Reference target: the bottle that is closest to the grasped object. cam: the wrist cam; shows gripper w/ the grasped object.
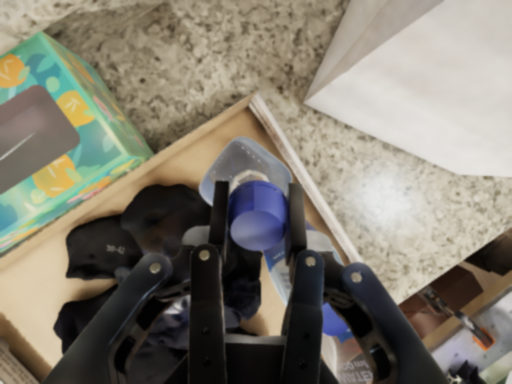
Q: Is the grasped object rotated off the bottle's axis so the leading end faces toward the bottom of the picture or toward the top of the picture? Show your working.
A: Leading end at (257,204)
20 mm back along its center line: (257,229)
If it were straight, that would be at (262,212)
The difference has a component of 18.0 px toward the bottom of the picture
At about 2.08 px/mm, that's 18.0 / 2.08 = 8.7 mm
Its tail end leans asin(8.7 / 20) = 26° that way, so its leading end points toward the top of the picture
=> up
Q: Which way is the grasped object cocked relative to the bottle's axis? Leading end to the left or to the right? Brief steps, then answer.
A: Leading end at (257,204)
20 mm back along its center line: (257,229)
If it were straight, that would be at (262,212)
The difference has a component of 5.0 px to the left
At about 2.1 px/mm, that's 5.0 / 2.1 = 2.4 mm
Its tail end leans asin(2.4 / 20) = 7° that way, so its leading end points to the right
=> right
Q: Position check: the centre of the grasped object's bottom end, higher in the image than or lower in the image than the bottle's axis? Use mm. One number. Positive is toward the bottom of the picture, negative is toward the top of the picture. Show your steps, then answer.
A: Leading end at (257,204), bottle at (253,192)
Gap along the axis ≈ 26.1 mm
Pushed straight on, it lands at (252,197)
Its miss has a component of 4.5 px toward the bottom of the picture
Scale that way ≈ 1.61 px/mm
Offset = 4.5 / 1.61 = 2.8 mm
=> +2.8
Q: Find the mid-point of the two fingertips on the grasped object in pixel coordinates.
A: (258,192)
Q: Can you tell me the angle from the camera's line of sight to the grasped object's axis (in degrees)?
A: 36
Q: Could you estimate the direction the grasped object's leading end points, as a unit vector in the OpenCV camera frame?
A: [0.01, -0.55, 0.83]
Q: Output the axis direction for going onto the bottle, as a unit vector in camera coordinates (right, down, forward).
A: [-0.12, -0.13, 0.98]
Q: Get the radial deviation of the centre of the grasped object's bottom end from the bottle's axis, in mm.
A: 2.8
